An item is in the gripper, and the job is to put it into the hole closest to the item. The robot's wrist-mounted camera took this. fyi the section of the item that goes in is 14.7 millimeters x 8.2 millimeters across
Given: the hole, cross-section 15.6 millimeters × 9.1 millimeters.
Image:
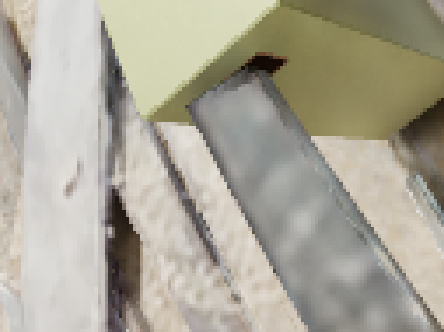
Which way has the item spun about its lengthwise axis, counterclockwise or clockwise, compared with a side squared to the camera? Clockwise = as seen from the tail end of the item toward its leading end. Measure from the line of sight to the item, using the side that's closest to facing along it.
counterclockwise
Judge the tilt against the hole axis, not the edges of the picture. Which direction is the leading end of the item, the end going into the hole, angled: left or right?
left
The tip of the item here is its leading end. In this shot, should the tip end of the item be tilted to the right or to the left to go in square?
It should be tilted to the right.
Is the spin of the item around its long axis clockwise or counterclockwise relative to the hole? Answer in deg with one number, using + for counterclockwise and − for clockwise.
-10
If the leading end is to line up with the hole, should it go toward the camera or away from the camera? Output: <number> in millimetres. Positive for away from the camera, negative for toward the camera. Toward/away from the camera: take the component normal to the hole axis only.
3.6
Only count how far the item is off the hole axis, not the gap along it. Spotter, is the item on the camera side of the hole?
Yes
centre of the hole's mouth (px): (242, 83)
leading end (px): (224, 86)
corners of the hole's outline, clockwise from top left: (195, 105), (257, 53), (288, 61), (228, 109)
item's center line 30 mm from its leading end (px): (315, 235)
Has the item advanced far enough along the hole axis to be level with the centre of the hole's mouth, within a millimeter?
yes
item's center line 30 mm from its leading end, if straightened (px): (300, 241)
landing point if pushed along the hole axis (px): (222, 83)
